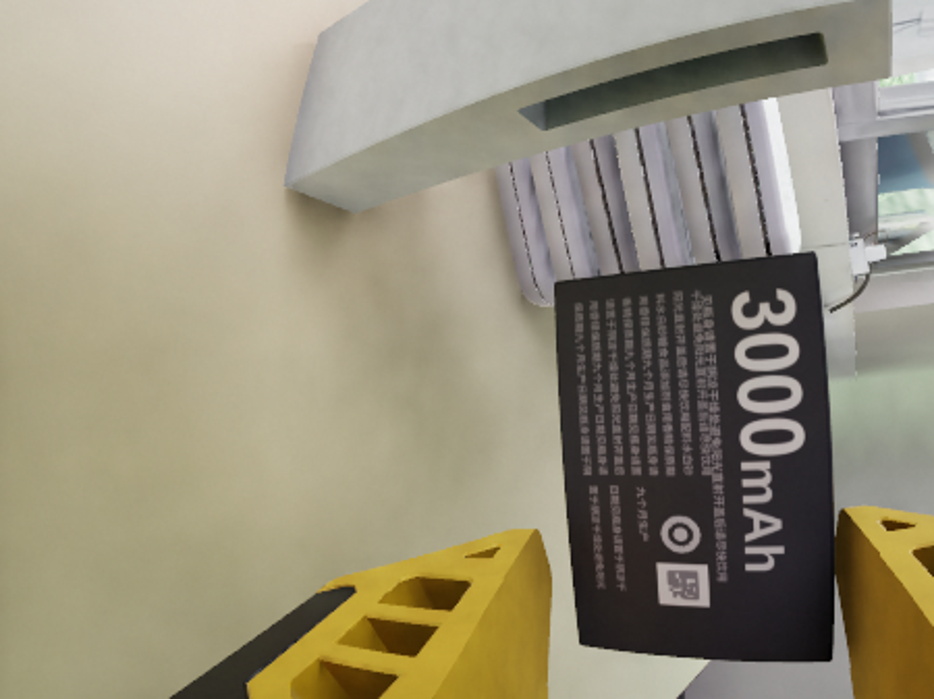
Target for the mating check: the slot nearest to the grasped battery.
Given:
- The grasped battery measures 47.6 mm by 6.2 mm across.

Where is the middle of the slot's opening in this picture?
x=666, y=82
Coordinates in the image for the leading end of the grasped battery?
x=680, y=268
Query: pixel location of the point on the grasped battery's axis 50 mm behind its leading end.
x=697, y=550
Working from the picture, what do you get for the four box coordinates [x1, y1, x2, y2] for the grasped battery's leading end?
[552, 249, 817, 285]
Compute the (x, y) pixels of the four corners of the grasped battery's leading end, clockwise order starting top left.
x=552, y=280, x=816, y=249, x=817, y=256, x=567, y=285
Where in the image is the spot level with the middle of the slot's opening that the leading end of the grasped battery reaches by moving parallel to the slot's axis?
x=671, y=143
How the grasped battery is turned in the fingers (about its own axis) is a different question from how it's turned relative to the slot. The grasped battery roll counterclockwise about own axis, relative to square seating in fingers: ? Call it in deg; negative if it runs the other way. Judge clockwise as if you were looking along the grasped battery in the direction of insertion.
+16
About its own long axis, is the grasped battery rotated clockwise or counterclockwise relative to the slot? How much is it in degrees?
clockwise, 3°
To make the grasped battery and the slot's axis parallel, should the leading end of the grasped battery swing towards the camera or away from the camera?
away
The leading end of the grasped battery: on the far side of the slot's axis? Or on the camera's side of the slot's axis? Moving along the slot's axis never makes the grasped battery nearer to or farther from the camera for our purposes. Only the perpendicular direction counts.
far side
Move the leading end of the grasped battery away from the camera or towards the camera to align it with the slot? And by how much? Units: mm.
towards, 20.9 mm
